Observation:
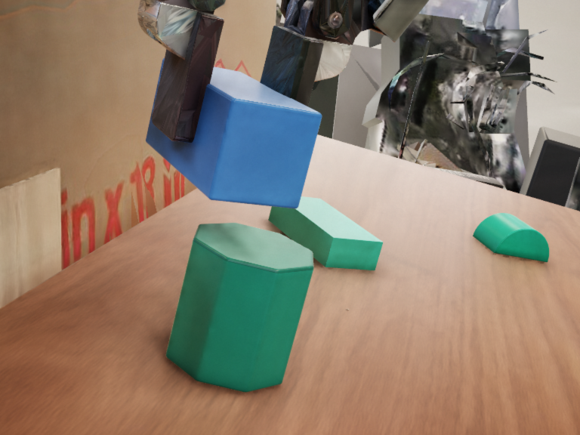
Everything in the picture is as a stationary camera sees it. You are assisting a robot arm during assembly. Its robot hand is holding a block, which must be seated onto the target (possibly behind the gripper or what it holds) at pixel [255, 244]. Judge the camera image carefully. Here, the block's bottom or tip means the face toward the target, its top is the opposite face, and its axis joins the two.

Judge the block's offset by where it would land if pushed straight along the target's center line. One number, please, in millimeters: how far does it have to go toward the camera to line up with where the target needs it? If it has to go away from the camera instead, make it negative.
+10.9 mm
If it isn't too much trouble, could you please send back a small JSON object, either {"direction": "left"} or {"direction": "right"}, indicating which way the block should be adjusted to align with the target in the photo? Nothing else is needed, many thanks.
{"direction": "right"}
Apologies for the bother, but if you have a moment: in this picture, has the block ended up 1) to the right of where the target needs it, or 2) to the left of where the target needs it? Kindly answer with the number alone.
2
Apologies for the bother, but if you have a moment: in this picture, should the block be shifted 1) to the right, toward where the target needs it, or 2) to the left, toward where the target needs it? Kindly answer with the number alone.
1
